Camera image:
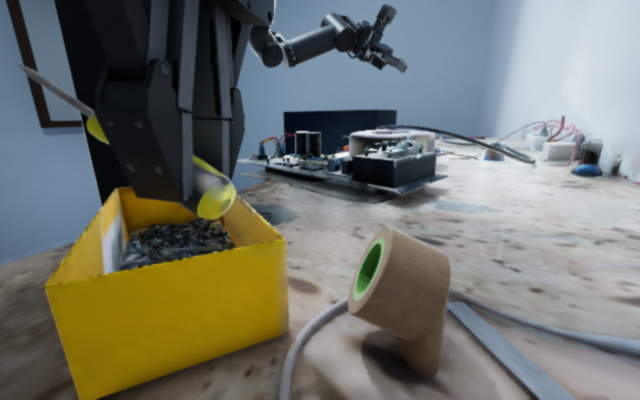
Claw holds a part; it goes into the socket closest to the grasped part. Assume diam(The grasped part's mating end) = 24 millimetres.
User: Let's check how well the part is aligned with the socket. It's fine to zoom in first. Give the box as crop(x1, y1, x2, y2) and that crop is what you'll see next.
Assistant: crop(120, 90, 430, 400)
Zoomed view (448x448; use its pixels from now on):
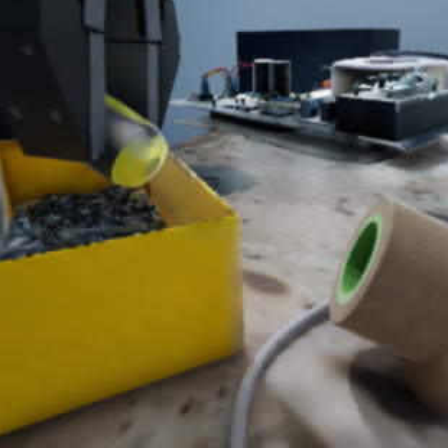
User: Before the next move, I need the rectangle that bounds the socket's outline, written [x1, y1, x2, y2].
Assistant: [341, 221, 377, 295]
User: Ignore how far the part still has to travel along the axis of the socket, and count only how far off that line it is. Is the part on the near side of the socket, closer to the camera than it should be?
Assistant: No
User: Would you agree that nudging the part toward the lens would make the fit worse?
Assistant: No
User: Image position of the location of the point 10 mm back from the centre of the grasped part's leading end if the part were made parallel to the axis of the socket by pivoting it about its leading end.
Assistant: (125, 153)
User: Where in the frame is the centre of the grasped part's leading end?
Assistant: (152, 166)
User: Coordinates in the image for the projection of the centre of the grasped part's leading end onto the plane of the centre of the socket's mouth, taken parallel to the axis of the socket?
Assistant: (354, 261)
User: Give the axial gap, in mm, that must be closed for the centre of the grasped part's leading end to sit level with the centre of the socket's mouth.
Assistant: 75.5 mm
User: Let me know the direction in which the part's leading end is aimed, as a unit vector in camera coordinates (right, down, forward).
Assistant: [0.83, 0.53, -0.16]
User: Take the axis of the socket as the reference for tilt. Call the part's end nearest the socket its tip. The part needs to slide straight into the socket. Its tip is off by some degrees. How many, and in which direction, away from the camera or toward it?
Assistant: 9 degrees, toward the camera.
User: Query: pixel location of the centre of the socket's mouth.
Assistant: (358, 257)
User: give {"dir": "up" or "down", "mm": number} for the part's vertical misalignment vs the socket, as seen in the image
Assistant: {"dir": "down", "mm": 1.9}
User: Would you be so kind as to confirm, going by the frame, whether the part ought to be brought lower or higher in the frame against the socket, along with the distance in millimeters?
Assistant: Higher, 1.9 mm
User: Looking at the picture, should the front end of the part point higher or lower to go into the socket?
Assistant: higher
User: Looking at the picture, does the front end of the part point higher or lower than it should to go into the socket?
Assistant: lower
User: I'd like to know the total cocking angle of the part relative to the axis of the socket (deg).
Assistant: 12
